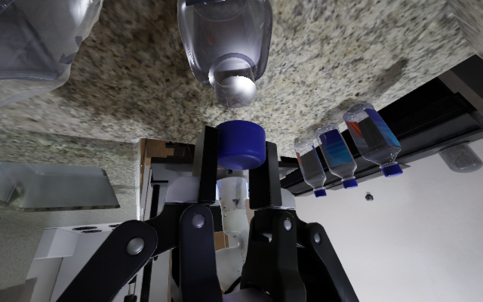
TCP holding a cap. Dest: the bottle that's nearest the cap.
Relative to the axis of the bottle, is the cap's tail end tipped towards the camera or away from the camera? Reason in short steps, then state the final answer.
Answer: Leading end at (239, 134)
10 mm back along its center line: (238, 149)
If it were straight, that would be at (241, 149)
The difference has a component of 0.5 px away from the camera
At about 0.82 px/mm, that's 0.5 / 0.82 = 0.6 mm
Its tail end leans asin(0.6 / 10) = 3° that way, so its leading end points towards the camera
Answer: away
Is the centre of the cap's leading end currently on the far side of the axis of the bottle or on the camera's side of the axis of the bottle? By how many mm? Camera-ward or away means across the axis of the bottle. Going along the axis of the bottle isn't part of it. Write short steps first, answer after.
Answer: Leading end at (239, 134), bottle at (235, 93)
Gap along the axis ≈ 23.8 mm
Pushed straight on, it lands at (234, 104)
Its miss has a component of 9.8 px away from the camera
Scale that way ≈ 1.16 px/mm
Offset = 9.8 / 1.16 = 8.4 mm
Answer: 8.4 mm to the far side
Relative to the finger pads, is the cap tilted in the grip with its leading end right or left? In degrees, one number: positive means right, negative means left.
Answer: 0
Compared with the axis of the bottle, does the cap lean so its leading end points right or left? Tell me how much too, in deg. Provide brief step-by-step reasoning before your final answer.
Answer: Leading end at (239, 134)
10 mm back along its center line: (238, 149)
If it were straight, that would be at (241, 149)
The difference has a component of 2.7 px left
At about 1.77 px/mm, that's 2.7 / 1.77 = 1.5 mm
Its tail end leans asin(1.5 / 10) = 9° that way, so its leading end points right
Answer: 9° right
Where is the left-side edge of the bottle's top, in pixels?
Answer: (215, 97)
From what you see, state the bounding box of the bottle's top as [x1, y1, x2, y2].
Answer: [214, 75, 256, 108]
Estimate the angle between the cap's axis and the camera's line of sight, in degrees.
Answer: 61
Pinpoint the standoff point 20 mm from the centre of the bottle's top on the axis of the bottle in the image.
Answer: (240, 119)
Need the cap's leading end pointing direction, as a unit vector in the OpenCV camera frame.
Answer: [0.02, -0.92, 0.39]
